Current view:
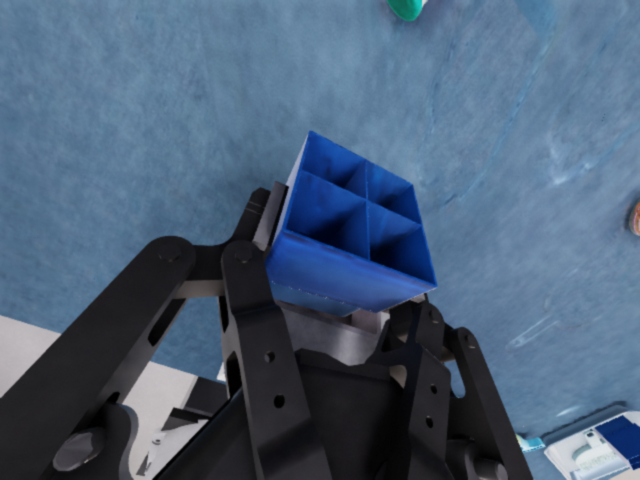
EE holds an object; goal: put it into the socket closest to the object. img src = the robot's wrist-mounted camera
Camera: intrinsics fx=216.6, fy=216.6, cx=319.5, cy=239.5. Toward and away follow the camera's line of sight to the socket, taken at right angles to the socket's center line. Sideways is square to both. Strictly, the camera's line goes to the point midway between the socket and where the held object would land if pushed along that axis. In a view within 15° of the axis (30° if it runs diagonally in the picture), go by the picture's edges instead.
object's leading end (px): (312, 261)
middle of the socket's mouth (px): (337, 271)
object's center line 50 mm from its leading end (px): (355, 213)
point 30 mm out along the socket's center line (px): (362, 250)
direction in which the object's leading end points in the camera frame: [-0.43, 0.52, 0.74]
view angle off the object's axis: 36°
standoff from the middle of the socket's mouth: 3 mm
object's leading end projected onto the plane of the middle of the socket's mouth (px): (310, 263)
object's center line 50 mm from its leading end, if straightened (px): (353, 212)
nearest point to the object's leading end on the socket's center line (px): (339, 269)
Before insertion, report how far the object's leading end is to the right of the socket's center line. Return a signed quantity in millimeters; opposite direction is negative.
-17
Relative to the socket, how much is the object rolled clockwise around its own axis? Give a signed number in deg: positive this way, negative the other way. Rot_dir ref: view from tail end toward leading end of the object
-4
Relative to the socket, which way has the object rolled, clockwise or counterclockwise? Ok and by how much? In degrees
counterclockwise, 4°
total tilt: 1°
